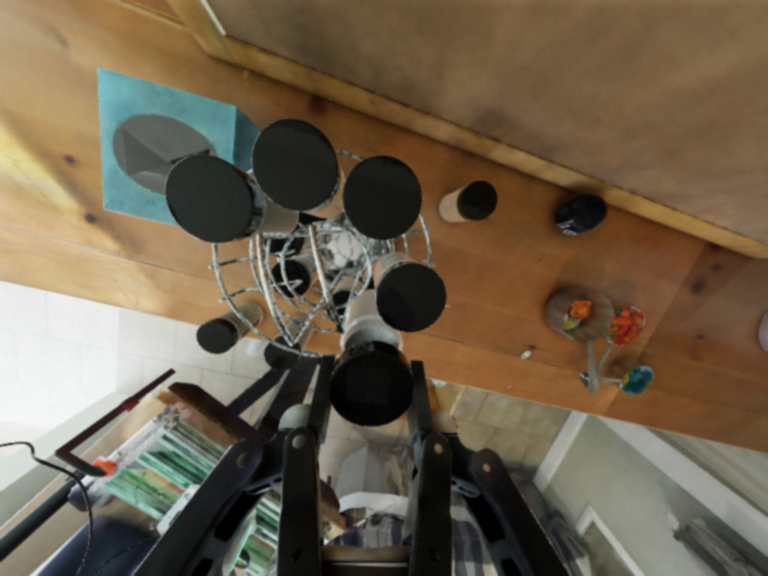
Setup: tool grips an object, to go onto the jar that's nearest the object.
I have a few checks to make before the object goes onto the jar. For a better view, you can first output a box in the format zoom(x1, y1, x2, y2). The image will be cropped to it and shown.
zoom(300, 290, 430, 420)
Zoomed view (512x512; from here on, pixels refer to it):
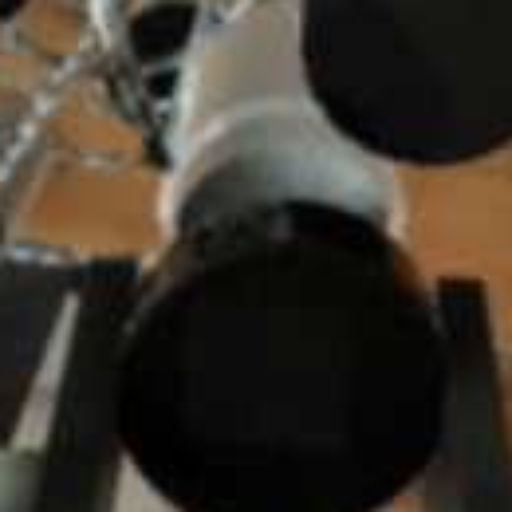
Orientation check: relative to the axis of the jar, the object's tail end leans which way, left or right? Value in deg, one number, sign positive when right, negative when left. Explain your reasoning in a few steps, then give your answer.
Leading end at [284, 341]
10 mm back along its center line: [284, 386]
If it were straight, that would be at [285, 387]
The difference has a component of 1.0 px left
At about 7.61 px/mm, that's 1.0 / 7.61 = 0.1 mm
Its tail end leans asin(0.1 / 10) = 1° that way, so its leading end points right
Answer: -1
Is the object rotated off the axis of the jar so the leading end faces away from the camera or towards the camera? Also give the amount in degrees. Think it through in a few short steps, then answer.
If it were straight, the object would be seen about 35° from end-on
It's seen about 34° from end-on
Its tail end leans 35 - 34 = 1° towards the camera, so its leading end points away from the camera
Answer: away, 1°
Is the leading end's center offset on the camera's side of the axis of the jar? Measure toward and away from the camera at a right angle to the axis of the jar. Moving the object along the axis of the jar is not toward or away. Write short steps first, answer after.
Leading end at [284, 341], jar at [283, 253]
Gap along the axis ≈ 20.9 mm
Pushed straight on, it lands at [282, 263]
Its miss has a component of 9.7 px away from the camera
Scale that way ≈ 5.48 px/mm
Offset = 9.7 / 5.48 = 1.8 mm
Answer: no
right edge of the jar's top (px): [404, 248]
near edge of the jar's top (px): [280, 139]
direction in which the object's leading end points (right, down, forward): [-0.05, -0.22, 0.97]
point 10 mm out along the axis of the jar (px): [284, 287]
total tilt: 1°
